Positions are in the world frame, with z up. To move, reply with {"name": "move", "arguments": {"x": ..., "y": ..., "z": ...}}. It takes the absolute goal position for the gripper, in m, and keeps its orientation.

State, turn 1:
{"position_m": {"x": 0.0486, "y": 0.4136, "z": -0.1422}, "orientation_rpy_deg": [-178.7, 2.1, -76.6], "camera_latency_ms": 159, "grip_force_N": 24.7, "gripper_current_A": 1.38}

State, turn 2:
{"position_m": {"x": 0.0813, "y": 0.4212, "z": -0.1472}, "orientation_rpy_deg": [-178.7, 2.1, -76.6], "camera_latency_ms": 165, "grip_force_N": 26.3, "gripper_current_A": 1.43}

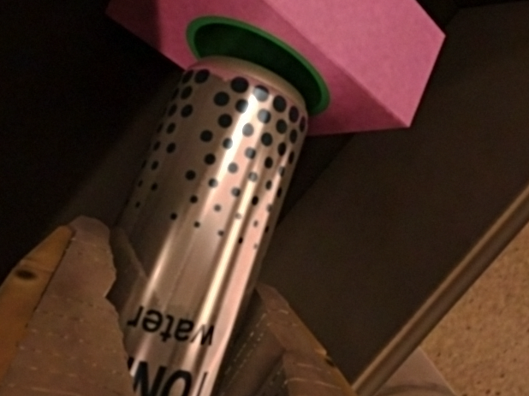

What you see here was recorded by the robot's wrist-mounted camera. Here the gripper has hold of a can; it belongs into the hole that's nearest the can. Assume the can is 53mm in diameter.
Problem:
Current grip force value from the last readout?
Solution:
26.3 N
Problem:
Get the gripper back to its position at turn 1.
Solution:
{"name": "move", "arguments": {"x": 0.0486, "y": 0.4136, "z": -0.1422}}
